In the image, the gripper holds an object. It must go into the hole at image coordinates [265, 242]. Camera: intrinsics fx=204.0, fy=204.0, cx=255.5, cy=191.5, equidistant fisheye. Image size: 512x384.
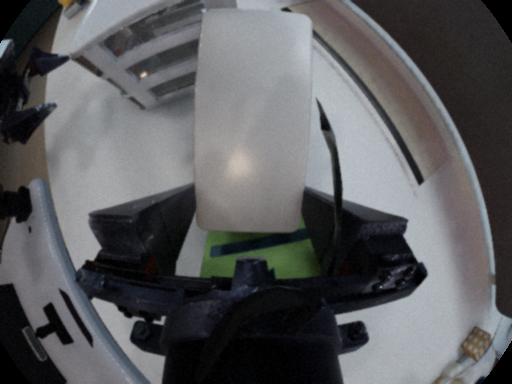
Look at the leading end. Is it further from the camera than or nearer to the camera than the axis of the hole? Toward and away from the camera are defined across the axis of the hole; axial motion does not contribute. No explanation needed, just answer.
Nearer
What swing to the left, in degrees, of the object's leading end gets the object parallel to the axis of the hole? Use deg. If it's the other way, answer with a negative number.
-15
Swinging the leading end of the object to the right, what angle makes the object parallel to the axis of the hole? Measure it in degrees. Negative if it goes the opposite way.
15
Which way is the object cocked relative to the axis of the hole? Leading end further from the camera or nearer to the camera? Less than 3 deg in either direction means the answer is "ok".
Nearer
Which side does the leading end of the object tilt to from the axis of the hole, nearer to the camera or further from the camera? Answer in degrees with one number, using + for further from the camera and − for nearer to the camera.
-10
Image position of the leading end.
[248, 230]
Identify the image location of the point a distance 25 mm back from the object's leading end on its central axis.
[249, 199]
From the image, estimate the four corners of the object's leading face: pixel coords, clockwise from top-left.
[203, 225], [292, 227], [295, 233], [200, 231]
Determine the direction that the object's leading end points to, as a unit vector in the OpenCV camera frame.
[-0.04, 0.95, 0.29]
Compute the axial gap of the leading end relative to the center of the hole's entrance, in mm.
22.5 mm
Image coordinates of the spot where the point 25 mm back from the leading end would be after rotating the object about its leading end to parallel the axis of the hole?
[240, 203]
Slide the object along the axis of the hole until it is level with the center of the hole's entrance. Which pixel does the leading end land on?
[254, 250]
